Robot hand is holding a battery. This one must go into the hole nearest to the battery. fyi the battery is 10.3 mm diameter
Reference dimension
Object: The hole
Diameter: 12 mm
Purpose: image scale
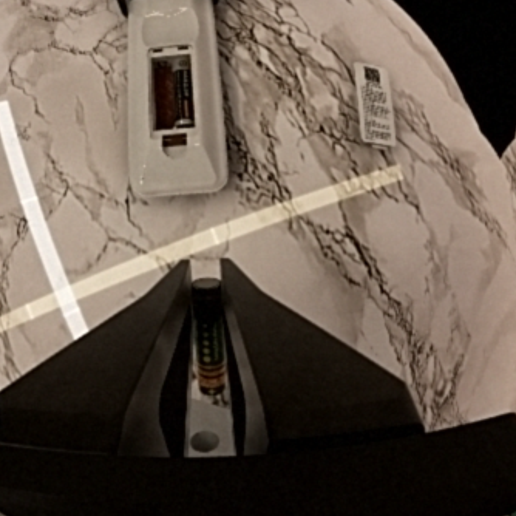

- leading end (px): [212, 389]
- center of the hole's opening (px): [204, 441]
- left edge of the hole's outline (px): [189, 442]
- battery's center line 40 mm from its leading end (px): [206, 290]
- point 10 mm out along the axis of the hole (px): [203, 424]
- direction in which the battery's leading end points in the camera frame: [0.07, 0.89, 0.46]
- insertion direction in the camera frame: [0.07, 0.90, 0.43]
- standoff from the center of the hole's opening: 26.2 mm
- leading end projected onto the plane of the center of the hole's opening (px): [215, 436]
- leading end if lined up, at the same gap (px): [200, 393]
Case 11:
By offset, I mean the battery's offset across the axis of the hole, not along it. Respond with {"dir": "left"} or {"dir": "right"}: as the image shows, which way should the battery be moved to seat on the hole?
{"dir": "left"}
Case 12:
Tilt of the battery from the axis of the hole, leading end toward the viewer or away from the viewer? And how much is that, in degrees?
away, 2°
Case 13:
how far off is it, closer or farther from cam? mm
farther, 2.1 mm
